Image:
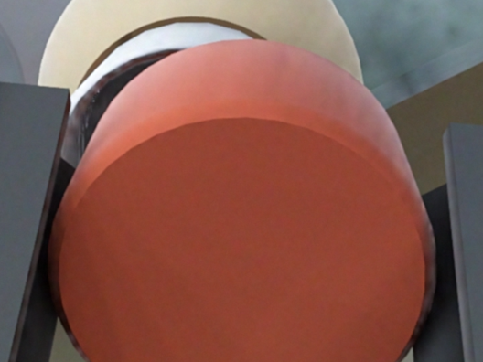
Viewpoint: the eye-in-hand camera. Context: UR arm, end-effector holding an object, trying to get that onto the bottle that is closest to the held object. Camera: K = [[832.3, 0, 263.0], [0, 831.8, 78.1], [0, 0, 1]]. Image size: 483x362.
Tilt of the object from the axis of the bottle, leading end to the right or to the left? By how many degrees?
right, 1°
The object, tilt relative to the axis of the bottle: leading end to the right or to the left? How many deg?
right, 1°
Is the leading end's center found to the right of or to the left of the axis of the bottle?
right
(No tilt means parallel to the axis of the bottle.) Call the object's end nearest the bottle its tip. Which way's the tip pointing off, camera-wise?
Toward the camera.
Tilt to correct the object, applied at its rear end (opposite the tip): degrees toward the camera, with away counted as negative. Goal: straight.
9°
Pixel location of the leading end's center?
(246, 193)
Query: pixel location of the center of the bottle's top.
(186, 178)
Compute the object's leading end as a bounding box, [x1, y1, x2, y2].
[85, 39, 407, 328]
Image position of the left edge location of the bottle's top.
(45, 168)
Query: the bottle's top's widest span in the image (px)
280 px
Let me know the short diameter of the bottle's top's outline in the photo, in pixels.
265 px
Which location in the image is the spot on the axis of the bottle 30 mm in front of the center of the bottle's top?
(167, 277)
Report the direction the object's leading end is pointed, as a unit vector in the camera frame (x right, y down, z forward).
[0.00, -0.34, 0.94]
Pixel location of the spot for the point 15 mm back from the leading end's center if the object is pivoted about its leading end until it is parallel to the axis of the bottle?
(248, 239)
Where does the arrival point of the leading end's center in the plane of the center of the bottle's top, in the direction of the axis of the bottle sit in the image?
(245, 180)
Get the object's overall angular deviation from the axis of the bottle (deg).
9°
